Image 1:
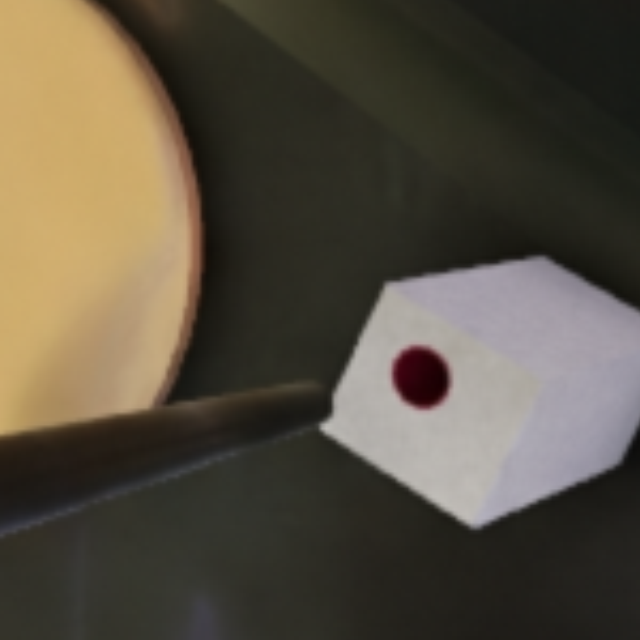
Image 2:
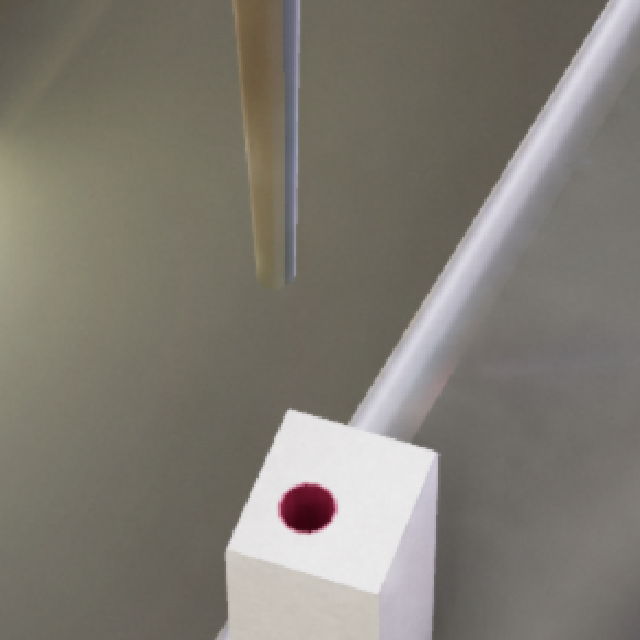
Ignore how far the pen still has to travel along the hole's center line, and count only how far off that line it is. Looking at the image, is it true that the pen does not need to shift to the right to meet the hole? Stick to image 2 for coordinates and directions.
No
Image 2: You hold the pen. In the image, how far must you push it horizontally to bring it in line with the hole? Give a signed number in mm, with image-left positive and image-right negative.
-2.7 mm
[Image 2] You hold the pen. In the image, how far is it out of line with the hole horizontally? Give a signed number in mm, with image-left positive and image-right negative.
+2.7 mm
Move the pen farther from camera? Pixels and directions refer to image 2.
No
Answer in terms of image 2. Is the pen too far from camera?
Yes
